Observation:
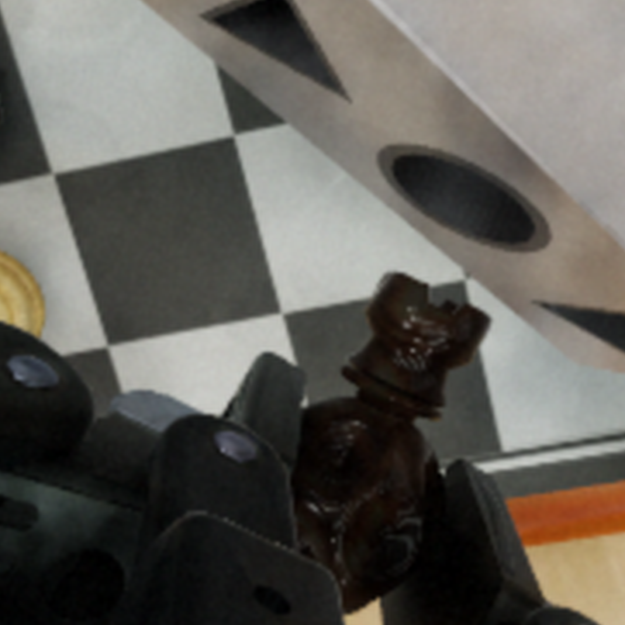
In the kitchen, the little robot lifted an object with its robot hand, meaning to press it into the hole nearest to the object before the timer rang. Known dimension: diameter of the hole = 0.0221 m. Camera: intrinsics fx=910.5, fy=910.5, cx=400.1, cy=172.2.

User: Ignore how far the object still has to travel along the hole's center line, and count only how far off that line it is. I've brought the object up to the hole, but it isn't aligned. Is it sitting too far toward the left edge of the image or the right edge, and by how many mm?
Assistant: The right edge, 3.1 mm
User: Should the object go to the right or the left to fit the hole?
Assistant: It should go to the left.
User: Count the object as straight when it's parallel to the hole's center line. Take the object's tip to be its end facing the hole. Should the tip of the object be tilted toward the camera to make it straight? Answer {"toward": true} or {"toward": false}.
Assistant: {"toward": false}
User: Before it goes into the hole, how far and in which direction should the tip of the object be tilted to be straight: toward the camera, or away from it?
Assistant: 11° away from the camera
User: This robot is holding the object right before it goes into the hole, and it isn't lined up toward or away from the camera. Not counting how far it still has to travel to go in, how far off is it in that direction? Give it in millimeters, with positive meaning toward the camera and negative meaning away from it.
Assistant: -2.3 mm
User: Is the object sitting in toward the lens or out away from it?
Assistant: out
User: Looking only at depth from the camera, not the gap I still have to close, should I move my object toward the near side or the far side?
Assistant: Toward the near side.
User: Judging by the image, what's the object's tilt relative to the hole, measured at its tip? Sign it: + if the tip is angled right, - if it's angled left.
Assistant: -3°
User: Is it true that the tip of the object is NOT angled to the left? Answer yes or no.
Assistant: no
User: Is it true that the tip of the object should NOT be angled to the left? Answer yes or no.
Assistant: yes
